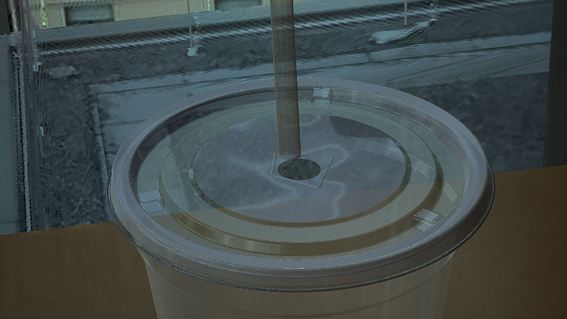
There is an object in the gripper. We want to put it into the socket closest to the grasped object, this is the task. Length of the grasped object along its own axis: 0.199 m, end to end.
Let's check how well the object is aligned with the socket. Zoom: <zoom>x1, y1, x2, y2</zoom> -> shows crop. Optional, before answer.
<zoom>220, 10, 420, 210</zoom>
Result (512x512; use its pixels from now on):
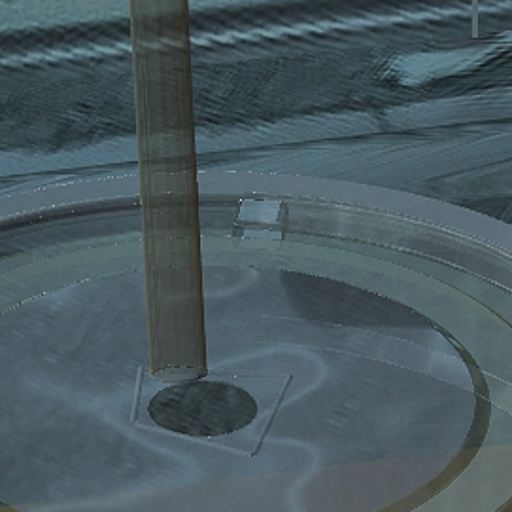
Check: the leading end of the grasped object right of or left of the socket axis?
Left
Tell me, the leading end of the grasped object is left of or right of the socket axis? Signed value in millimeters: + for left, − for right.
3.9
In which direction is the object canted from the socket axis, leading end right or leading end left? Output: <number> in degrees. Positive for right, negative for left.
1
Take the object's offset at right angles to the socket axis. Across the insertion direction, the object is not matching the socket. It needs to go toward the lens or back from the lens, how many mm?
Toward the lens, 1.4 mm.
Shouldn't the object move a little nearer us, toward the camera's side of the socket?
Yes
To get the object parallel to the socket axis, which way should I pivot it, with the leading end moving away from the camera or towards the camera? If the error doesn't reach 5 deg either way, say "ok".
Away
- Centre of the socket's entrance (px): x=217, y=403
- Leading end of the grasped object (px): x=178, y=374
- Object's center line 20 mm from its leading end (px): x=168, y=183
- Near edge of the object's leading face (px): x=178, y=382
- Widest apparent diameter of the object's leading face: 59 px
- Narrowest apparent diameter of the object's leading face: 17 px
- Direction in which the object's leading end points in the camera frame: [0.05, 0.96, 0.28]
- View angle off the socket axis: 60 deg
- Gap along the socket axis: 2.8 mm
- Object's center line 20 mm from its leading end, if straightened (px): x=171, y=200
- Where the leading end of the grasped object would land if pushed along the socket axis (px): x=179, y=398
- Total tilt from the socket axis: 14 deg
